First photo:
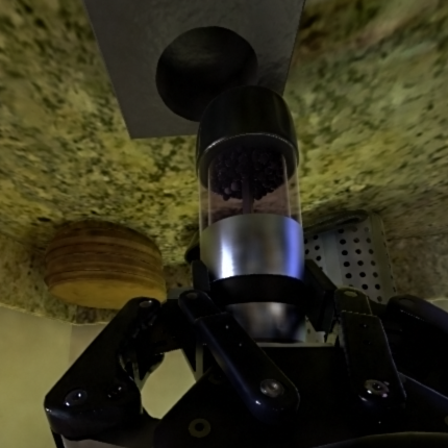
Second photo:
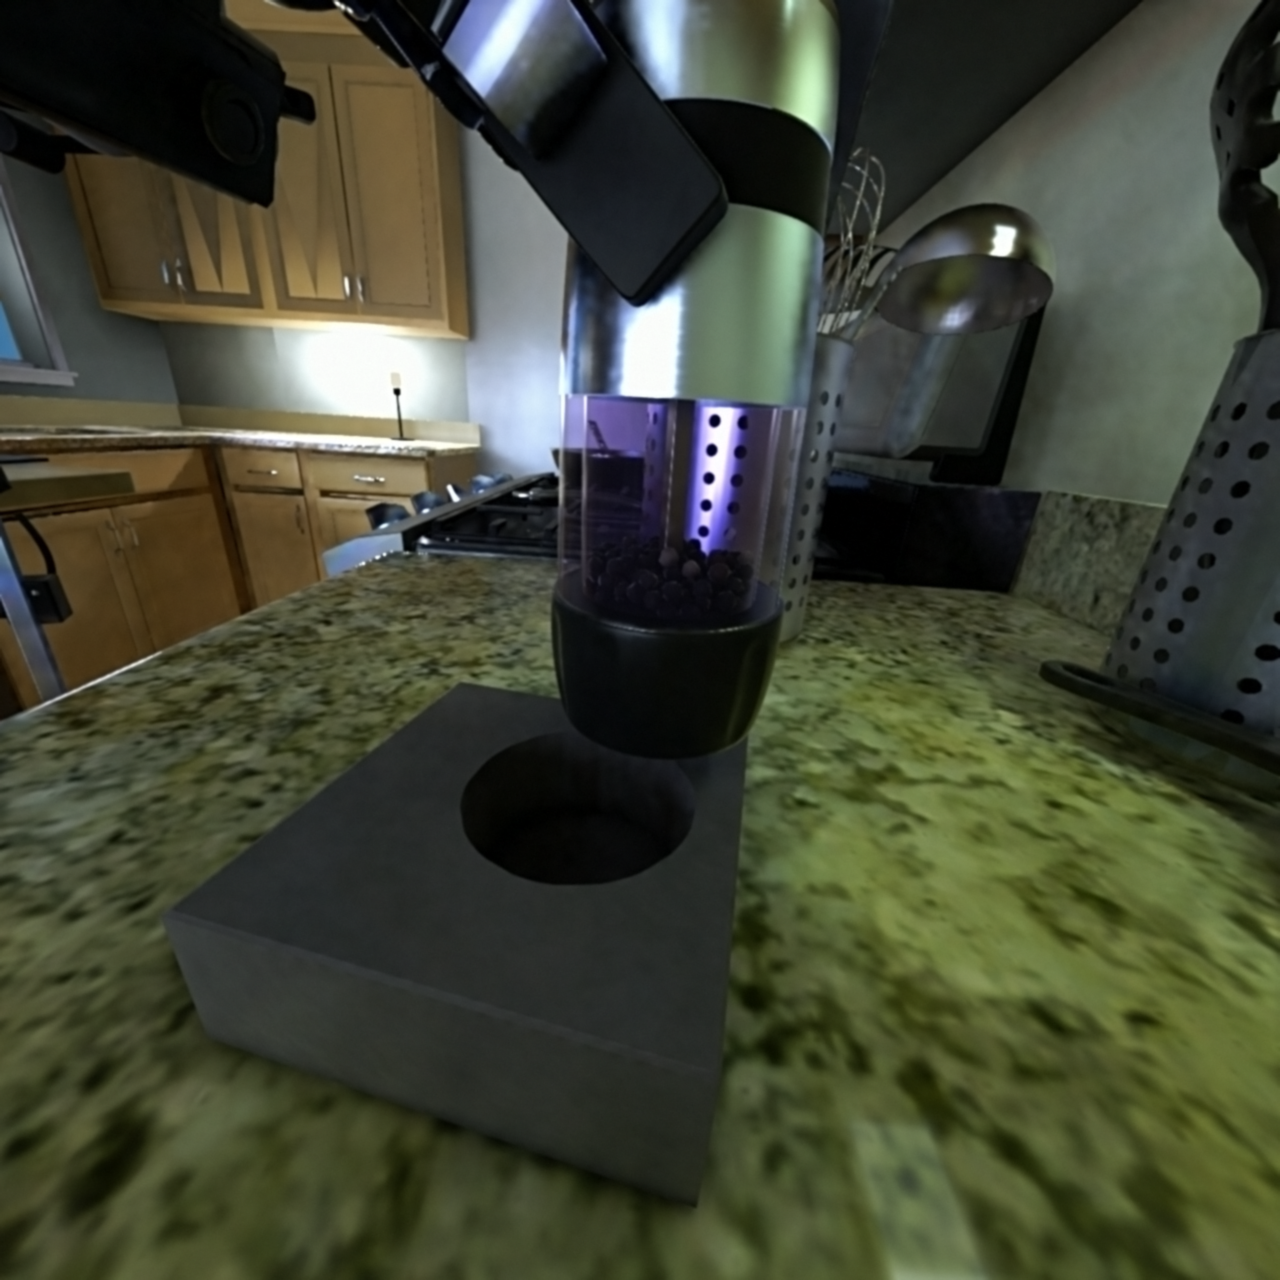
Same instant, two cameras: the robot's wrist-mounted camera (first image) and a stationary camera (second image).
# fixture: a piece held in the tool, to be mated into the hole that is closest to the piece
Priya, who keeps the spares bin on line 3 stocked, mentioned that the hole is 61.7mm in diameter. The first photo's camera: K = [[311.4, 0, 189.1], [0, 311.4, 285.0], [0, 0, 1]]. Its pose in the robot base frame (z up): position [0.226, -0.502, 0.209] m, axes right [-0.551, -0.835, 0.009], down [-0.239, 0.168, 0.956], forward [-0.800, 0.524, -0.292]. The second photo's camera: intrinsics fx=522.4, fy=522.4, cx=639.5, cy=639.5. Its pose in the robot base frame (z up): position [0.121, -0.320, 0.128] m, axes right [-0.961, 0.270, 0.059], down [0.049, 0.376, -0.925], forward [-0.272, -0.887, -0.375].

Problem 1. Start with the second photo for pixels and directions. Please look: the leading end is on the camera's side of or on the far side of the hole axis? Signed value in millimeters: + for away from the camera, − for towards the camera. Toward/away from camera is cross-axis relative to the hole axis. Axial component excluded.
18
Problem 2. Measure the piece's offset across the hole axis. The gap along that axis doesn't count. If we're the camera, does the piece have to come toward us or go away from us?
toward us
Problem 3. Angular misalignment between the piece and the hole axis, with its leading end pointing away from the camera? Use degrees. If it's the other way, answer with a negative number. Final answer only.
1
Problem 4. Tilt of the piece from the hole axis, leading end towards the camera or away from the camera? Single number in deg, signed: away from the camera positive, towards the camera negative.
1
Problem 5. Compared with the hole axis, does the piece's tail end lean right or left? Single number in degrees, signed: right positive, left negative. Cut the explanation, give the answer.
0
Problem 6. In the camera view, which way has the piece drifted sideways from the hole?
To the right
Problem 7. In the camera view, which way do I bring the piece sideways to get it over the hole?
To the left
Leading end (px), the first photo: (243, 122)
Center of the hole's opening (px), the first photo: (206, 81)
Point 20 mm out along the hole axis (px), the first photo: (207, 107)
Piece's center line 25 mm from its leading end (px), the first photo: (245, 155)
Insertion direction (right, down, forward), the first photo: [-0.01, -0.96, 0.29]
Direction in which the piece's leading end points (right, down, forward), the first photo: [0.01, -0.96, 0.29]
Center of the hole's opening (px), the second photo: (581, 792)
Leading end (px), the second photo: (658, 707)
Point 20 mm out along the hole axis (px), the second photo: (582, 728)
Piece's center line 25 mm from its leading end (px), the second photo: (664, 627)
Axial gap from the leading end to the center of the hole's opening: 17 mm
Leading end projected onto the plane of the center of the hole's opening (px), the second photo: (654, 757)
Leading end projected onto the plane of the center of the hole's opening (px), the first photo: (242, 101)
